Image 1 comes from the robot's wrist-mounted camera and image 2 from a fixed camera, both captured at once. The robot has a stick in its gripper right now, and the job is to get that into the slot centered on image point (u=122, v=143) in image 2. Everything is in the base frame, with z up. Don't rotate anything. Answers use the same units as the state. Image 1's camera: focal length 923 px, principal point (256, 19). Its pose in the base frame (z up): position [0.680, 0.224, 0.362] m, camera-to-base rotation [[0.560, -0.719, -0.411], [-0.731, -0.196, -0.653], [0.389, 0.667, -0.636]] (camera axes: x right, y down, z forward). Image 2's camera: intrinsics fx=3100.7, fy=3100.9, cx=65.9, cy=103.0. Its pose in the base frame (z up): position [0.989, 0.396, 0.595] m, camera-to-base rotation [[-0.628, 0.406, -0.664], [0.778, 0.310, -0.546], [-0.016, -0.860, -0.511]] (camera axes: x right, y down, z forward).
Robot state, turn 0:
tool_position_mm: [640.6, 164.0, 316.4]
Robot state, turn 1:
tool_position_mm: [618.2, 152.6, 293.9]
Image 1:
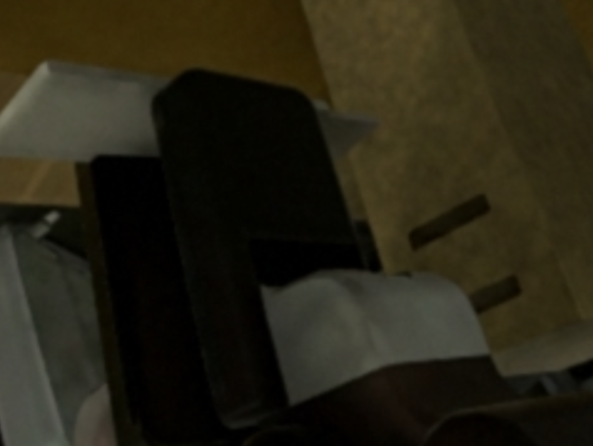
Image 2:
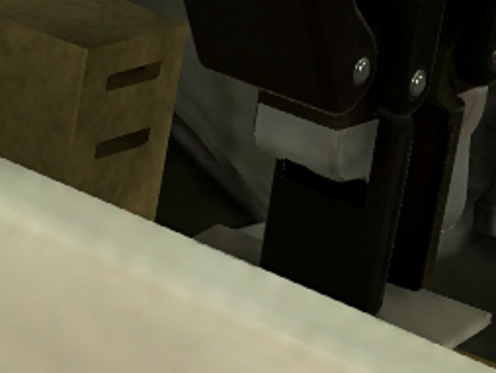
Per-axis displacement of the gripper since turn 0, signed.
[-22.4, -11.4, -22.5]

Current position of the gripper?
[618.2, 152.6, 293.9]

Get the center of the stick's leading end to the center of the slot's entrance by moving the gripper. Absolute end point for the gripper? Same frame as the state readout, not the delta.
[612.9, 131.6, 303.0]

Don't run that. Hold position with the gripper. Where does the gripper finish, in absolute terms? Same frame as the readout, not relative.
[618.2, 152.6, 293.9]
